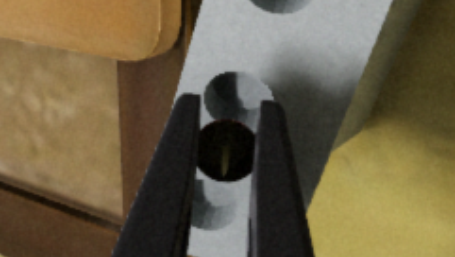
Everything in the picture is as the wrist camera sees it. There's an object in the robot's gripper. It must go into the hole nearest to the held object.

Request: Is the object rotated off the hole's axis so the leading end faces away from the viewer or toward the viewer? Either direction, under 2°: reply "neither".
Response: away
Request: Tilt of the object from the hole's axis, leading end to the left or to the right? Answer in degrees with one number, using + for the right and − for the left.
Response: -4
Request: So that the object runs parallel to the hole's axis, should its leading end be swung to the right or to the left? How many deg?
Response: right, 4°
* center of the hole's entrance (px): (238, 101)
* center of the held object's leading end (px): (226, 144)
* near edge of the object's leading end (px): (233, 116)
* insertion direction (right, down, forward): [0.20, -0.45, 0.87]
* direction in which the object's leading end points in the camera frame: [0.06, -0.23, 0.97]
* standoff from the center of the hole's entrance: 11.5 mm
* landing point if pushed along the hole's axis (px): (238, 103)
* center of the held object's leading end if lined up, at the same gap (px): (227, 143)
